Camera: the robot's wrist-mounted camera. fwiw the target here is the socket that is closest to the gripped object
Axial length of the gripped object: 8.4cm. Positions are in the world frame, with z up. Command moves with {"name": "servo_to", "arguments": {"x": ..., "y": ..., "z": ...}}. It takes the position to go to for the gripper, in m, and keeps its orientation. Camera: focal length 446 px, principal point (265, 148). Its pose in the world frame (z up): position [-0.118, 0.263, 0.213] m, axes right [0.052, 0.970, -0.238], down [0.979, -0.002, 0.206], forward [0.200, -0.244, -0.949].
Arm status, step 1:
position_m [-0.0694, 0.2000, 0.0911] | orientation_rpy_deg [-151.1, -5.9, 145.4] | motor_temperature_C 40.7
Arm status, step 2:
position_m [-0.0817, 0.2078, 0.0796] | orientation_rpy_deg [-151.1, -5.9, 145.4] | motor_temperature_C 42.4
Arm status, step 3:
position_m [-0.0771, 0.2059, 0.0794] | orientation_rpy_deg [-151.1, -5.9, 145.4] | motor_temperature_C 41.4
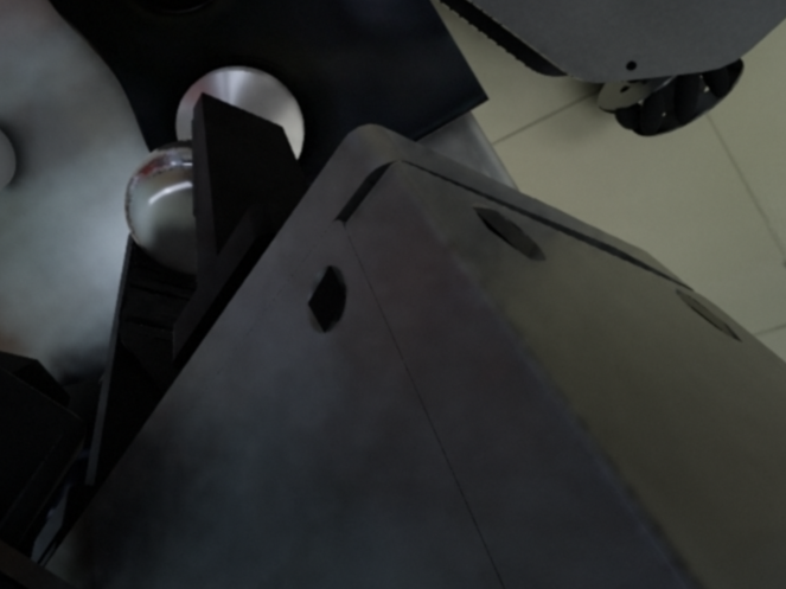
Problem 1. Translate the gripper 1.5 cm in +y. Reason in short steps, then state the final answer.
Now at [-0.0771, 0.2059, 0.0794]
Move by [0.0000, 0.0150, 0.0000]
x: -0.0771 + 0.0000 = -0.0771
y: 0.2059 + 0.0150 = 0.2209
z: 0.0794 + 0.0000 = 0.0794
=> {"name": "servo_to", "arguments": {"x": -0.0771, "y": 0.2209, "z": 0.0794}}
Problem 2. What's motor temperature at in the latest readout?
41.4 C
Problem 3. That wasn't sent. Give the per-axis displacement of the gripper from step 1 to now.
[-0.0077, 0.0059, -0.0117]
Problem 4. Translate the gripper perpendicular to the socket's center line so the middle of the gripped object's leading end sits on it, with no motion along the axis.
{"name": "servo_to", "arguments": {"x": -0.0767, "y": 0.2058, "z": 0.0794}}
